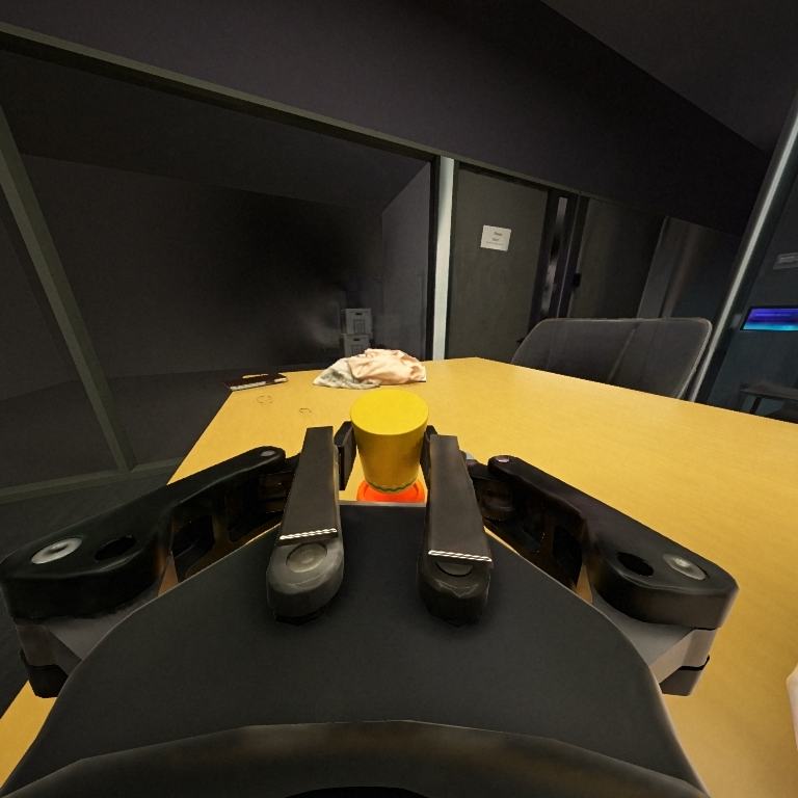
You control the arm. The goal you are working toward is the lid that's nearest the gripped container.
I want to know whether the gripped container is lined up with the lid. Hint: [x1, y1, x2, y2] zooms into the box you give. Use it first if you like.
[260, 320, 540, 600]
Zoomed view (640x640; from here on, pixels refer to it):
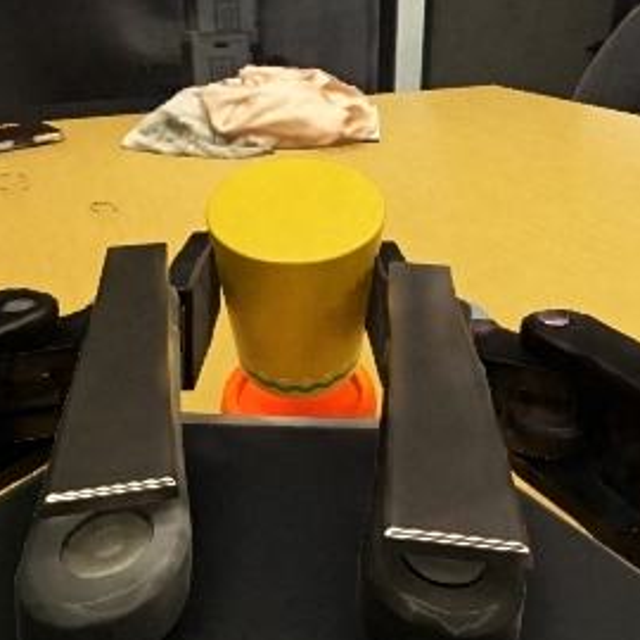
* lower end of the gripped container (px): (299,347)
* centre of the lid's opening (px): (299,388)
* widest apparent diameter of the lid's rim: 123 px
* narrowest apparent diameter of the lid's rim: 81 px
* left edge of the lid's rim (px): (236,390)
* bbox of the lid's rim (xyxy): [238, 351, 361, 434]
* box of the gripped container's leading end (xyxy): [237, 303, 361, 401]
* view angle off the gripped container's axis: 41°
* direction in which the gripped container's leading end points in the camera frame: [0.00, 0.84, 0.54]
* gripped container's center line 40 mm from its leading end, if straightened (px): (297,214)
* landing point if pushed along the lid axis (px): (300,418)
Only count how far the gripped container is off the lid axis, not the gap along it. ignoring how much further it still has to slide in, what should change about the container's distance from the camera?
make it farther
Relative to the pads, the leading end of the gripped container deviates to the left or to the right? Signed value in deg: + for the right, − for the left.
3
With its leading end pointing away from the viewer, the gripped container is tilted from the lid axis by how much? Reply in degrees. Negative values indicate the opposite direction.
14
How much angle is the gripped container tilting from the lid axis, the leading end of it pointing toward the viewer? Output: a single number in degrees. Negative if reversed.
-14
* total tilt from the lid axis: 14°
